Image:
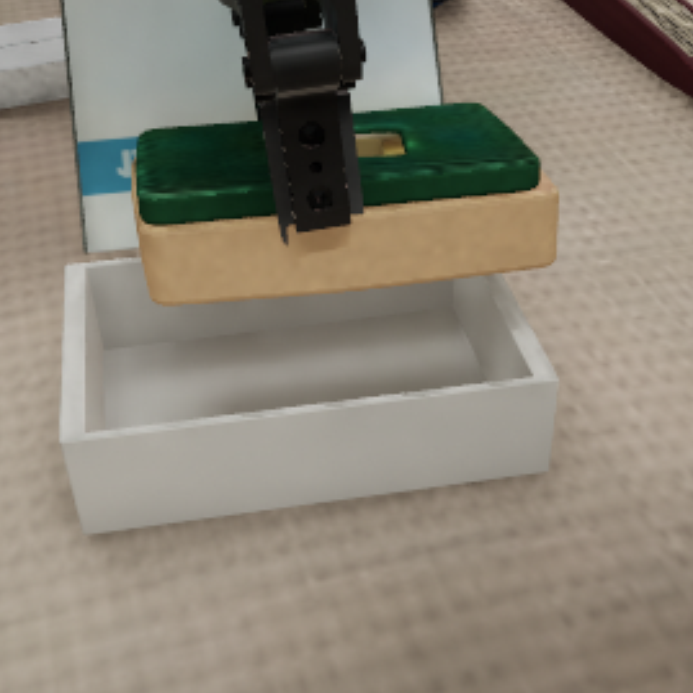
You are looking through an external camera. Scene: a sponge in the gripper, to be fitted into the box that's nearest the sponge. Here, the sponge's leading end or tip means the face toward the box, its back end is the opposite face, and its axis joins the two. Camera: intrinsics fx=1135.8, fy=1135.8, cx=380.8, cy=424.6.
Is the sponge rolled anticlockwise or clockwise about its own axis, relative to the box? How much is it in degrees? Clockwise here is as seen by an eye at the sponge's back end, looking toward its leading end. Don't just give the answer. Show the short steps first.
Across its leading end, its midline runs from (140, 264) to (528, 226)
Matched to the box, that would run from (140, 265) to (527, 226)
So it's rolled about 1° clockwise
Final answer: 1° clockwise
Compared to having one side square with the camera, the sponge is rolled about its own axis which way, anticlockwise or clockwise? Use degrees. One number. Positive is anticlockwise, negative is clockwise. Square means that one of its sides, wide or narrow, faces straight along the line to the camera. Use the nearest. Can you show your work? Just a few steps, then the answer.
Across its leading end, its midline runs from (140, 264) to (528, 226)
Square to the camera, that would run from (141, 256) to (533, 234)
So it's rolled about 6° anticlockwise
Final answer: 6
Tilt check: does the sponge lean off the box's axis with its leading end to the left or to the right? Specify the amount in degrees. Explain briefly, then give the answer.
Leading end at (338, 245)
10 mm back along its center line: (336, 212)
If it were straight, that would be at (336, 214)
The difference has a component of 0.5 px to the left
At about 3.51 px/mm, that's 0.5 / 3.51 = 0.1 mm
Its back end leans asin(0.1 / 10) = 1° that way, so its leading end points to the right
Final answer: 1° right
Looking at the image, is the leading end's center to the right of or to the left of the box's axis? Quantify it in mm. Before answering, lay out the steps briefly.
Leading end at (338, 245), box at (295, 316)
Gap along the axis ≈ 21.1 mm
Pushed straight in, it lands at (340, 306)
Its miss has a component of 46.1 px to the right
Scale that way ≈ 3.33 px/mm
Offset = 46.1 / 3.33 = 13.8 mm
Final answer: 13.8 mm right
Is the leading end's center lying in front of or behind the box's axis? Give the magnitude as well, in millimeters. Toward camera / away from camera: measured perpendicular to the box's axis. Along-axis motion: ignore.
4.0 mm behind
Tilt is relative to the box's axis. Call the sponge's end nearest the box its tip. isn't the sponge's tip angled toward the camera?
yes
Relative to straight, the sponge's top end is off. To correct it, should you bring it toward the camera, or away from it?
toward
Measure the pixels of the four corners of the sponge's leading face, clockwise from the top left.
(142, 222), (498, 189), (563, 271), (137, 315)
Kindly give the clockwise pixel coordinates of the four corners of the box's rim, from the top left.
(89, 263), (462, 225), (534, 376), (83, 431)
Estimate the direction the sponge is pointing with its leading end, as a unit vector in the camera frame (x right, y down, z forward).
[0.04, 0.86, 0.51]
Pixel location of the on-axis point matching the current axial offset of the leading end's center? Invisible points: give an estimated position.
(290, 254)
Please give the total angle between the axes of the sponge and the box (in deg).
9
